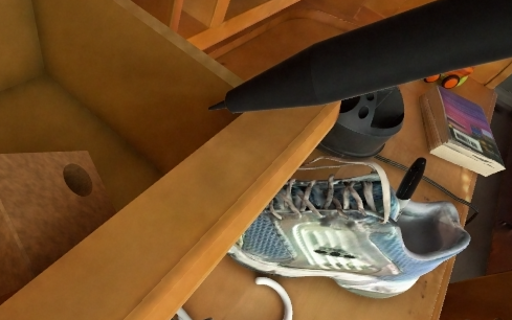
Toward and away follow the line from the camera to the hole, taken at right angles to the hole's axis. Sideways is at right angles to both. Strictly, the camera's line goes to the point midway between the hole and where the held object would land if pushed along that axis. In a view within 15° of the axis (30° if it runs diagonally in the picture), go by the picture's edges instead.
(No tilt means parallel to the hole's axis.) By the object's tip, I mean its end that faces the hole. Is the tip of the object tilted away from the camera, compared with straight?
Yes

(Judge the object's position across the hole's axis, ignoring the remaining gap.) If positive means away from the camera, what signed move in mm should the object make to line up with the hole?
+3 mm

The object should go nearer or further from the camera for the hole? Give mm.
Further, 3 mm.

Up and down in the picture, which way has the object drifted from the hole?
Down

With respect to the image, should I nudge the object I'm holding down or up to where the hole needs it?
up

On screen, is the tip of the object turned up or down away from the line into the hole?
up
